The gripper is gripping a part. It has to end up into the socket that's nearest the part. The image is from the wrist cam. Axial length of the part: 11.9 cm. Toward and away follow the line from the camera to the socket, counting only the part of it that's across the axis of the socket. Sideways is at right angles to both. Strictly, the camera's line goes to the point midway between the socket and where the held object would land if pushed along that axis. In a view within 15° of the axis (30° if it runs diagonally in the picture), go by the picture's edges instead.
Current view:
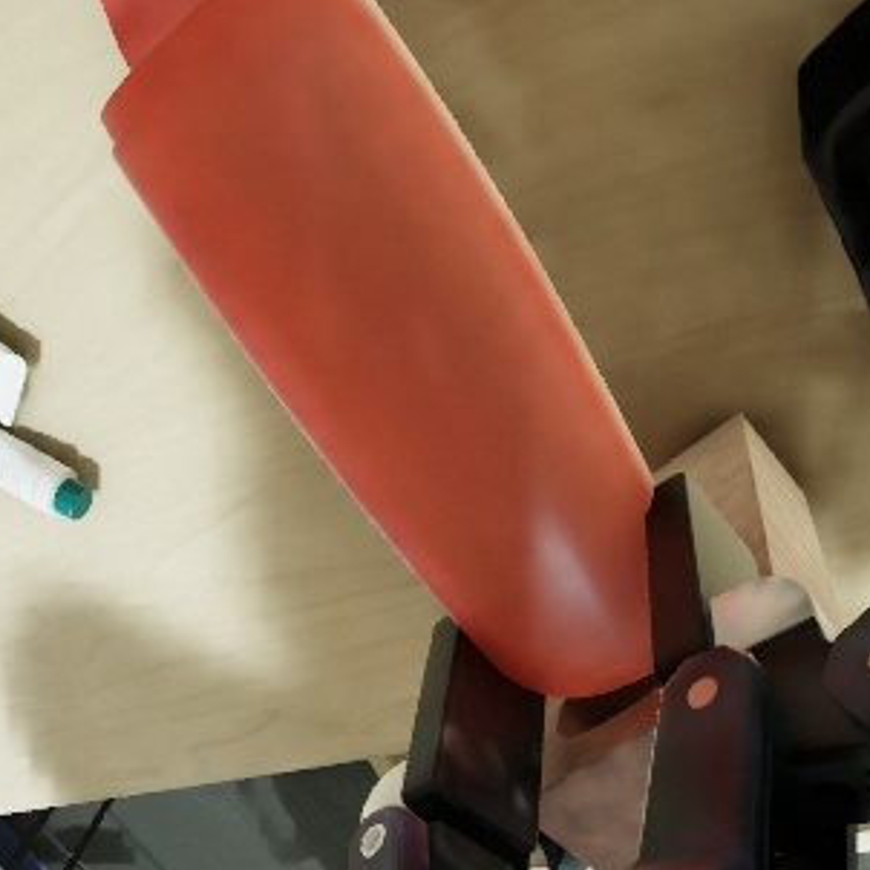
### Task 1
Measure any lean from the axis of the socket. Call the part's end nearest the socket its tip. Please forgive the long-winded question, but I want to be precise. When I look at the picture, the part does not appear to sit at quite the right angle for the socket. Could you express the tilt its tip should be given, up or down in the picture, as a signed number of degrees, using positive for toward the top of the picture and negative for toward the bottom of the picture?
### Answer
+11°

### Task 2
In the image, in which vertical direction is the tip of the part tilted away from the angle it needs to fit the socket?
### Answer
Down

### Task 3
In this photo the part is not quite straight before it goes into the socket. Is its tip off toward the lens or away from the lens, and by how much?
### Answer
Away from the lens, 2°

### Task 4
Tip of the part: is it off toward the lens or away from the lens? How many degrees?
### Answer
Away from the lens, 2°

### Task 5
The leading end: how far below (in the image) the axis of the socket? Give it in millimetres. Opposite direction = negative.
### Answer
0.5

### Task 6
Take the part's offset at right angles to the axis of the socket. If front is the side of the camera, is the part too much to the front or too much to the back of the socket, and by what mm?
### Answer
Too much to the front, 3.7 mm.

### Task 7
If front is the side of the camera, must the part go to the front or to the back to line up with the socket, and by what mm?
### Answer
To the back, 3.7 mm.

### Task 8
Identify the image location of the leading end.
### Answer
x=629, y=672

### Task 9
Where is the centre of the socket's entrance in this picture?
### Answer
x=633, y=672

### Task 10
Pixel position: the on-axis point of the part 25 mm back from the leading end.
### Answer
x=549, y=548

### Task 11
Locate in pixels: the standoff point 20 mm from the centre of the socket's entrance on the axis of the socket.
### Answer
x=552, y=593

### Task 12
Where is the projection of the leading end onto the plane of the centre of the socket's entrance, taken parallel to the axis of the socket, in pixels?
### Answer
x=638, y=681

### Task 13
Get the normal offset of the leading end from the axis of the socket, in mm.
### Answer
3.8
